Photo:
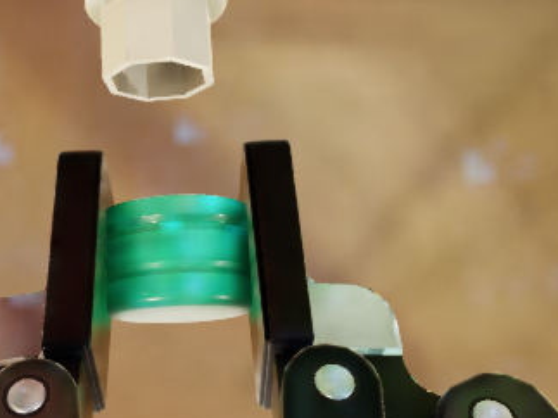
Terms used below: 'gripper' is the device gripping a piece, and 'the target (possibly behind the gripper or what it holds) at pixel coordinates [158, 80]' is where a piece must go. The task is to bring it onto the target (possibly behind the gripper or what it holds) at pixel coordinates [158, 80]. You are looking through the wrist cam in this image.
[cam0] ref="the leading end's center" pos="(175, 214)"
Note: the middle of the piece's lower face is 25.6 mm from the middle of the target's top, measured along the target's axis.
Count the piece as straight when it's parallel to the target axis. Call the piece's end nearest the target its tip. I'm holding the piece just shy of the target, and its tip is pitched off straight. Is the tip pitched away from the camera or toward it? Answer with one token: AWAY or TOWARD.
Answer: AWAY
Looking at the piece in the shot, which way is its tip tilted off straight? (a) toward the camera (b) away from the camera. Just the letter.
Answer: b
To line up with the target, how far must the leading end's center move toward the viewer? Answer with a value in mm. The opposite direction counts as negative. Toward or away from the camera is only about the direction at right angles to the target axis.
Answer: -4
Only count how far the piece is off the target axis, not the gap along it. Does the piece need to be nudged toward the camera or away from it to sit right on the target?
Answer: Away from it
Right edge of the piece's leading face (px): (252, 211)
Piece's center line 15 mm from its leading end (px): (179, 304)
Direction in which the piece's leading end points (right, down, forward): [-0.04, -0.97, 0.26]
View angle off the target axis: 68 degrees
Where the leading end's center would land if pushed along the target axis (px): (169, 70)
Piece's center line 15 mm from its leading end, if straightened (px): (179, 304)
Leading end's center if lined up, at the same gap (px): (163, 220)
